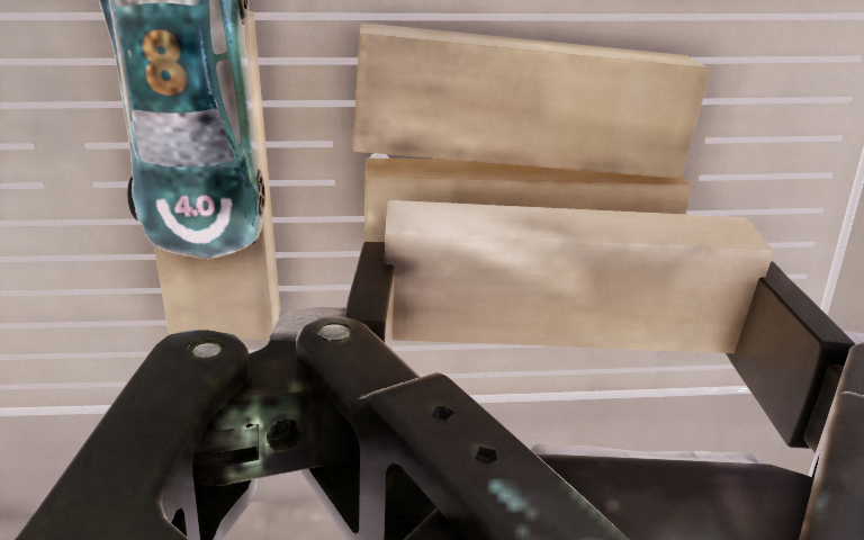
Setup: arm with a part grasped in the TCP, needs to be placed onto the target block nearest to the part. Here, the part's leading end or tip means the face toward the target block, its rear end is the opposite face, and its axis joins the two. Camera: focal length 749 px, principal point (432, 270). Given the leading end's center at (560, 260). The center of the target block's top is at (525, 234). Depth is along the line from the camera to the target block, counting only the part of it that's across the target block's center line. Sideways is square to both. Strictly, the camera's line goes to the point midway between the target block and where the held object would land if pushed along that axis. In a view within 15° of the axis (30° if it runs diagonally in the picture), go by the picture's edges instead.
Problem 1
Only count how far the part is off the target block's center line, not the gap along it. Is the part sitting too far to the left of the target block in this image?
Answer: No

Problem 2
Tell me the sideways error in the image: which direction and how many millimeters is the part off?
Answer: Right, 5 mm

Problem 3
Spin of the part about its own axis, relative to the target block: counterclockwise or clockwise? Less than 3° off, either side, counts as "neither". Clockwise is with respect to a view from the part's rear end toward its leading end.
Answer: neither

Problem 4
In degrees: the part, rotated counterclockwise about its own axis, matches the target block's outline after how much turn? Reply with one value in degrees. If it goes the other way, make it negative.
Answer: 1

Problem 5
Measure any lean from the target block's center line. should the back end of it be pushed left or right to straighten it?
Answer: right

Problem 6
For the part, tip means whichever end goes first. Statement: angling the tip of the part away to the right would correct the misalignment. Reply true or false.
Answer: false

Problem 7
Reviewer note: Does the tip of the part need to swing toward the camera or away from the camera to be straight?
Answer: The tip needs to swing 2° away from the camera.

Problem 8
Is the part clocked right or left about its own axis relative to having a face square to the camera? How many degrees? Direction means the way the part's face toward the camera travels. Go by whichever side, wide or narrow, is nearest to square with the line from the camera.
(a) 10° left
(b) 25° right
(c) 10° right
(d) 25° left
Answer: b

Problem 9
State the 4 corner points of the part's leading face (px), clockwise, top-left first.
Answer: (387, 198), (746, 216), (716, 316), (383, 302)

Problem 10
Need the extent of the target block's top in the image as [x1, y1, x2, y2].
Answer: [364, 177, 693, 285]

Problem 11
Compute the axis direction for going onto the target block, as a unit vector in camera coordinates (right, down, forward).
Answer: [-0.05, -0.45, 0.89]

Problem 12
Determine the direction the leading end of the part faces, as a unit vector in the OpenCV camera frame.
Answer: [-0.02, -0.51, 0.86]

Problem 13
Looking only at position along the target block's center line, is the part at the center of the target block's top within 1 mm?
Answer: no
